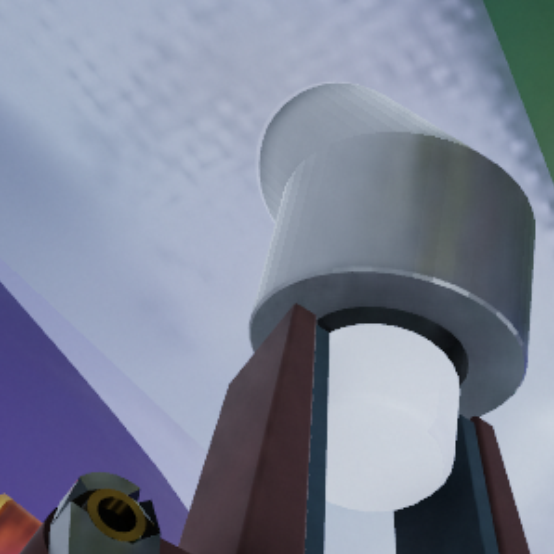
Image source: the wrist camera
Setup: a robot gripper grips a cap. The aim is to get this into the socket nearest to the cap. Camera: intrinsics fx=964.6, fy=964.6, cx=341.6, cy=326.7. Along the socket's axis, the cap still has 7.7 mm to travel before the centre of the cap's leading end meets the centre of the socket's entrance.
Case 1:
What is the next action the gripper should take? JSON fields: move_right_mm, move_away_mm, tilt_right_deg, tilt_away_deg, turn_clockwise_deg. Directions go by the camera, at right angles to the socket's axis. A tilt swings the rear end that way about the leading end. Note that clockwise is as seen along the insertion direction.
{"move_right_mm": 0.4, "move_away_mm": 3.0, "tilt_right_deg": 0, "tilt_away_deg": 15, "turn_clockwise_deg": 0}
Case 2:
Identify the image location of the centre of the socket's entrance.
[384, 358]
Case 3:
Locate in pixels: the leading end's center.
[378, 385]
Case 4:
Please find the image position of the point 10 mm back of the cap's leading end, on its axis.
[371, 427]
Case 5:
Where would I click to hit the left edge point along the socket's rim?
[300, 344]
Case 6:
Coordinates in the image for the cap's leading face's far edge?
[369, 440]
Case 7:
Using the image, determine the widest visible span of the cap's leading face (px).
161
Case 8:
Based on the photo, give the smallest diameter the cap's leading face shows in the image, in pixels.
116
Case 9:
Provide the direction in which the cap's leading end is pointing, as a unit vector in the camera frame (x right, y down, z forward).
[0.14, -0.64, 0.75]
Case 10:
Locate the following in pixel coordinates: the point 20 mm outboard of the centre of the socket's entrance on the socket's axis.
[369, 456]
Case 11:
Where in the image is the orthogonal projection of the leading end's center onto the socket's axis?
[379, 394]
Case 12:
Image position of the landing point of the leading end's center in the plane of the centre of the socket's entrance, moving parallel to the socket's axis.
[384, 348]
